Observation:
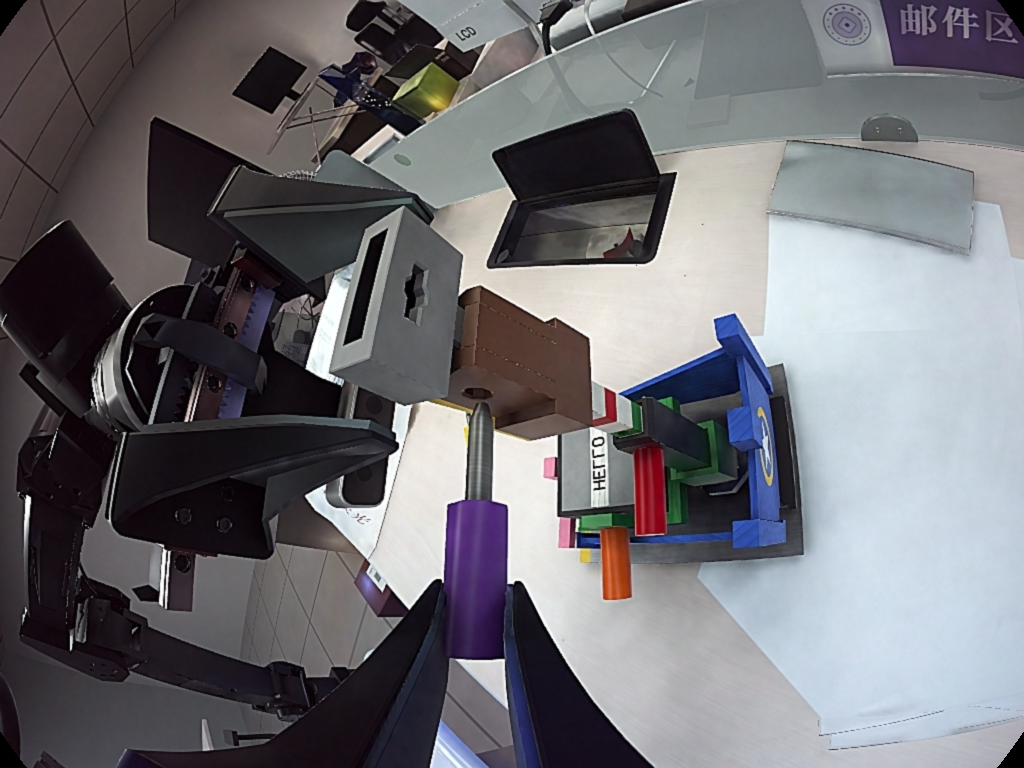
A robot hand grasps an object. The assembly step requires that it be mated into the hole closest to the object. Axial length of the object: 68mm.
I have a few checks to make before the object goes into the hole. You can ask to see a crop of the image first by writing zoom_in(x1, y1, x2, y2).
zoom_in(410, 350, 560, 500)
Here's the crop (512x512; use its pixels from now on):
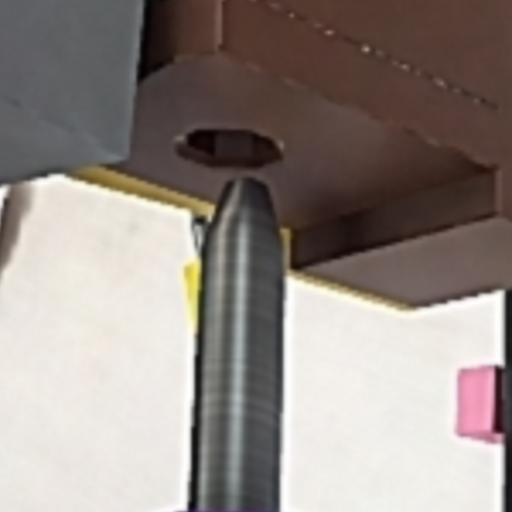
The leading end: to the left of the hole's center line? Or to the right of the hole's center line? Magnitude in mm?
Right, 1.7 mm
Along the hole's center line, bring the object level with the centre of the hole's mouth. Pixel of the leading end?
[247, 156]
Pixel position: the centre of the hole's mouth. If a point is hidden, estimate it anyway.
[228, 148]
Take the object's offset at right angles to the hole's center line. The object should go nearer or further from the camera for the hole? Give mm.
Nearer, 1.6 mm.
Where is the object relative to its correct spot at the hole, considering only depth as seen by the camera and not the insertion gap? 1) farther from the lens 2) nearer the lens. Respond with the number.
1
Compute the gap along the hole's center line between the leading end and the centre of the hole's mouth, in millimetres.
2.6 mm
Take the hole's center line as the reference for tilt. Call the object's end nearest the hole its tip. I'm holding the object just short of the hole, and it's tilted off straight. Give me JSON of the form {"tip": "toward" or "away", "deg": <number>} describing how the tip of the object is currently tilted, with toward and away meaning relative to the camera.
{"tip": "away", "deg": 9.0}
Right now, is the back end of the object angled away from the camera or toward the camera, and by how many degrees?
Toward the camera, 9.0 degrees
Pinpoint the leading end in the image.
[246, 185]
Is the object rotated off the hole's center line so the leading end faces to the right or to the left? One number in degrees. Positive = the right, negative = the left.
-0.9
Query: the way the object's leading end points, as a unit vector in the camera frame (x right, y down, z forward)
[0.00, -0.85, 0.52]
